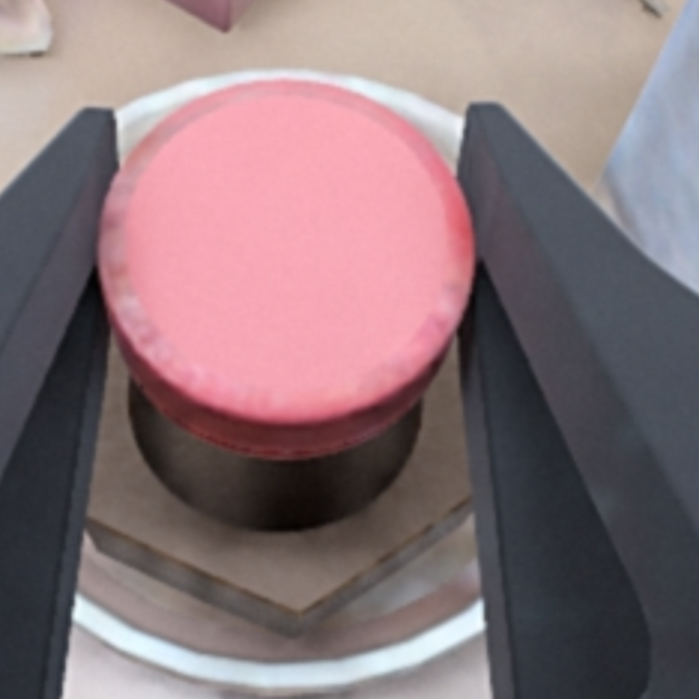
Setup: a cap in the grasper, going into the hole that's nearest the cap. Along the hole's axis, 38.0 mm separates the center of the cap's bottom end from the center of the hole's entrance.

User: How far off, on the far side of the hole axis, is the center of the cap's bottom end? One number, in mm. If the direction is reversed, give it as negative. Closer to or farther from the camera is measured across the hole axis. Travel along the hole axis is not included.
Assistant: -2
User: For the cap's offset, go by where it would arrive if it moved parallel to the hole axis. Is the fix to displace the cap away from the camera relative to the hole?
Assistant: Yes
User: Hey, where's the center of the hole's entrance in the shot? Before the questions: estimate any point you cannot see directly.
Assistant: [275, 396]
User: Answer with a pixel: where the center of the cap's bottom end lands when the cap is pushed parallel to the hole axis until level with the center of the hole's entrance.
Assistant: [274, 408]
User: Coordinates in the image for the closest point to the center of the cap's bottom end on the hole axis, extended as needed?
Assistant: [283, 281]
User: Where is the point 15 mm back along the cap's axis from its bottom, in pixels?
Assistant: [286, 248]
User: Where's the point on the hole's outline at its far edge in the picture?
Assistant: [284, 268]
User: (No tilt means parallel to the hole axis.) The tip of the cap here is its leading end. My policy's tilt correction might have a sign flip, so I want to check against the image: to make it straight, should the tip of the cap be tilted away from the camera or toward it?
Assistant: The tip should be tilted toward the camera.
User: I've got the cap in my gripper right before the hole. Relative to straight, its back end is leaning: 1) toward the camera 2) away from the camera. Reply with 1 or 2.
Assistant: 1
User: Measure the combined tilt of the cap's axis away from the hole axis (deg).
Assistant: 5.7°
